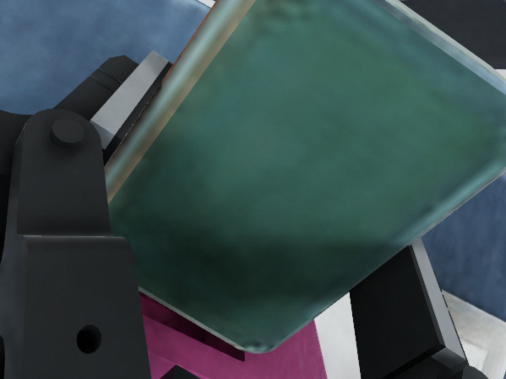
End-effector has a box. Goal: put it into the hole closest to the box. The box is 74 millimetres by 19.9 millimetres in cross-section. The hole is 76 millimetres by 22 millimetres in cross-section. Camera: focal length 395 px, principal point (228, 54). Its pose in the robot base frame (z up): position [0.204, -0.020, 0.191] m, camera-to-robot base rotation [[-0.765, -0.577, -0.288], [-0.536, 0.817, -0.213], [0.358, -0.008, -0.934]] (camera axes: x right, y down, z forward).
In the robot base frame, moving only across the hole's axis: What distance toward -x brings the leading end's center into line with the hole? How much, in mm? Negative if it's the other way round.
0

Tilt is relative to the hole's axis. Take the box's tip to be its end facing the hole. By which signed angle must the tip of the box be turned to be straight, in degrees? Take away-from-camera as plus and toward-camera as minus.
-7°

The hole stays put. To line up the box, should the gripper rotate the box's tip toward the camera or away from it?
Rotate the tip 7° toward the camera.

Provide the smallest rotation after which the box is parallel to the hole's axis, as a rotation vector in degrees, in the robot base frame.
[3, -4, -6]

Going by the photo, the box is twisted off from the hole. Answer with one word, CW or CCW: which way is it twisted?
CW

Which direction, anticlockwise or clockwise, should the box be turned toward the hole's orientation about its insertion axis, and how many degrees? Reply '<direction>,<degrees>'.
anticlockwise,9

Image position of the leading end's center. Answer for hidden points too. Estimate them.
(168, 275)

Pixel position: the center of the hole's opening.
(156, 285)

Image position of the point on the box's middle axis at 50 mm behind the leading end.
(256, 180)

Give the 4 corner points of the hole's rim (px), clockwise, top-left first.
(66, 205), (241, 298), (245, 363), (39, 266)

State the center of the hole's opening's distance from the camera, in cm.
15.3 cm

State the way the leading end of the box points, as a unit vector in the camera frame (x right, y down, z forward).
[-0.55, 0.74, 0.39]

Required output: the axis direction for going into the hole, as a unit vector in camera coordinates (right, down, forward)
[-0.64, 0.70, 0.30]

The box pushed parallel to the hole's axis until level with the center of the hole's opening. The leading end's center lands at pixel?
(156, 285)
